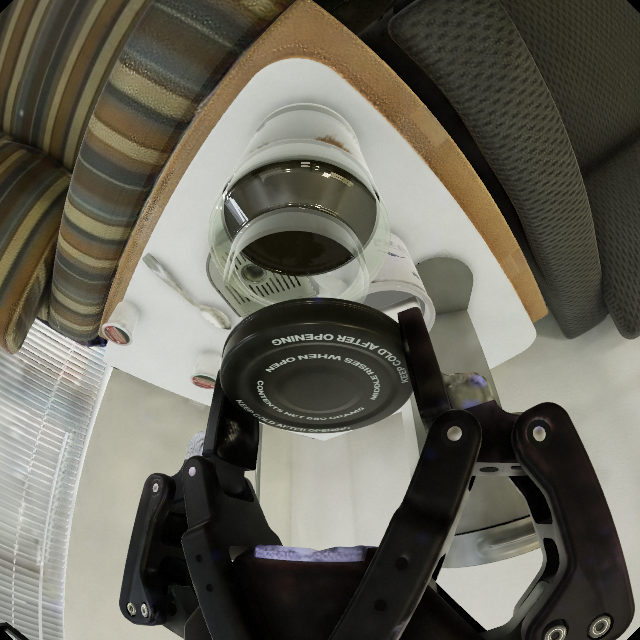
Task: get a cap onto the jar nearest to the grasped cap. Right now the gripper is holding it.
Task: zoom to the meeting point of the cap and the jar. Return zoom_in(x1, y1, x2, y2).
zoom_in(190, 150, 480, 440)
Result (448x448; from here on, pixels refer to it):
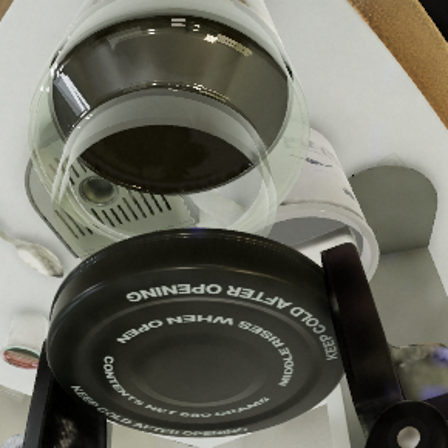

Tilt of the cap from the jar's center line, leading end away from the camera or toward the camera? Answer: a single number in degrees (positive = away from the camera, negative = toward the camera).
5

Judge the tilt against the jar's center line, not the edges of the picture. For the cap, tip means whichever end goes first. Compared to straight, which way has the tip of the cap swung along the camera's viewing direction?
Away from the camera

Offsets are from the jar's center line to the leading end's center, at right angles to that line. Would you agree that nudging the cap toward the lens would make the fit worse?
No

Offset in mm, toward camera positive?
-6 mm

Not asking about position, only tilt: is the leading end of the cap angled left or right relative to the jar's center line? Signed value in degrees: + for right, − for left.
2

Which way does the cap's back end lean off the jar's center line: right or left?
Left

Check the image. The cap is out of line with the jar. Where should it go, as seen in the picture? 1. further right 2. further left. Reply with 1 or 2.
2

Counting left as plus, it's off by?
-9 mm
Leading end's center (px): (198,340)
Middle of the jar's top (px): (163,214)
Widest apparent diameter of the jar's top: 226 px
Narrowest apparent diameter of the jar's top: 166 px
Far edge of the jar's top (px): (165,284)
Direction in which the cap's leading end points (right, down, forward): [0.00, -0.70, 0.71]
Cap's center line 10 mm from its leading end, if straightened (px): (199,379)
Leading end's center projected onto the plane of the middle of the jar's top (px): (196,229)
